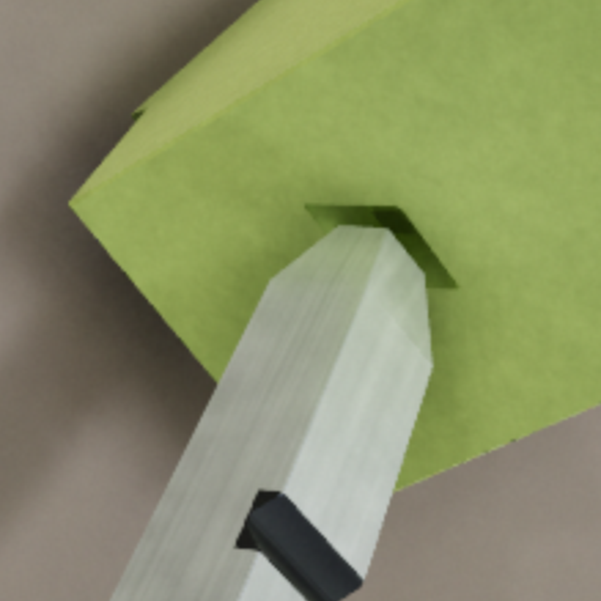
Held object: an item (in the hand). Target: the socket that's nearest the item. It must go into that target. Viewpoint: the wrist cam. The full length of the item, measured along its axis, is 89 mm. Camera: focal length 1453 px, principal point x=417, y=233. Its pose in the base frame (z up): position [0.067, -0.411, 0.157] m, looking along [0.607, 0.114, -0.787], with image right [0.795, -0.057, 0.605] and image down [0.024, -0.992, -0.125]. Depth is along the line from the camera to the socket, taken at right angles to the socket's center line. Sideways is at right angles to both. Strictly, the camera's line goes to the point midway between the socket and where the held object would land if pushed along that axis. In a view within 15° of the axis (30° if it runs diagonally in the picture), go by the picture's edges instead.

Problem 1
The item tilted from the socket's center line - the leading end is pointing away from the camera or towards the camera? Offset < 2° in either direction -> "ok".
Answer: Towards
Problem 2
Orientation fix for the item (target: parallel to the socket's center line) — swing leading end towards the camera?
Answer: No
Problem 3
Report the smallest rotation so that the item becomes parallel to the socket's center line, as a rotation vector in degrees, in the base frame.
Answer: [-4, 2, -3]
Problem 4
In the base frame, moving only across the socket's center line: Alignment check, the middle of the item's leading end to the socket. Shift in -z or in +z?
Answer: -z
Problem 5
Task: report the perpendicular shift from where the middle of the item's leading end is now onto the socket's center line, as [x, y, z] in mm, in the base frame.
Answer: [0.1, -1.1, -1.3]
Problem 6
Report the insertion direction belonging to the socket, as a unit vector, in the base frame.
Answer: [0.66, 0.58, -0.48]
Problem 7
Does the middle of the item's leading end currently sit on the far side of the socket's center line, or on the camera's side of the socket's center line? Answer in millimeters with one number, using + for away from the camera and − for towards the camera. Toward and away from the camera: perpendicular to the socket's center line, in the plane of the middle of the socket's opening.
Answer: -1.7
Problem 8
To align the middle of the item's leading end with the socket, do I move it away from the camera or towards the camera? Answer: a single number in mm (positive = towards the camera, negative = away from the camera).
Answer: -1.7
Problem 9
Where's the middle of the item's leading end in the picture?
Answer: x=382, y=249
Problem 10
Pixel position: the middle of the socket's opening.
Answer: x=382, y=247
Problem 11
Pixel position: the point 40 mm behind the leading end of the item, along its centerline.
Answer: x=259, y=550
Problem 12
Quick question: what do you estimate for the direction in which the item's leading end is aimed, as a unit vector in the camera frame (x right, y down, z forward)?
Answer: [0.21, -0.56, 0.80]
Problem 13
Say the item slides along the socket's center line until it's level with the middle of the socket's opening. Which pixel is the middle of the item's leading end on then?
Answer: x=388, y=234
